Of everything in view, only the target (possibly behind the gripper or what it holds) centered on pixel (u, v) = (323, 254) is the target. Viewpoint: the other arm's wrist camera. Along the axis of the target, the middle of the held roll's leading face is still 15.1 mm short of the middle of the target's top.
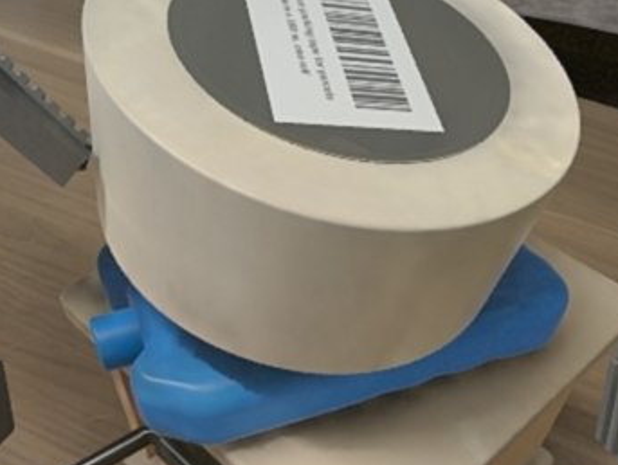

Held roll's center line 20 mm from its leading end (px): [319, 150]
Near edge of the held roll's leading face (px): [296, 372]
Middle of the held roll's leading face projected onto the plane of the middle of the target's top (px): [304, 249]
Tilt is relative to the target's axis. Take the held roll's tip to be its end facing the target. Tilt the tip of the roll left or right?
Right
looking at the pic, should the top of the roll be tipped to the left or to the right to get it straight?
left
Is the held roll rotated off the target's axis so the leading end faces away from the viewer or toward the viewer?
Away
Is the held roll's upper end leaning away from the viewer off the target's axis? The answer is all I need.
No
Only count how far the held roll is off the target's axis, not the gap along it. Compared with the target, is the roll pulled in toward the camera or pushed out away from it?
Pushed out
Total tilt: 11 degrees
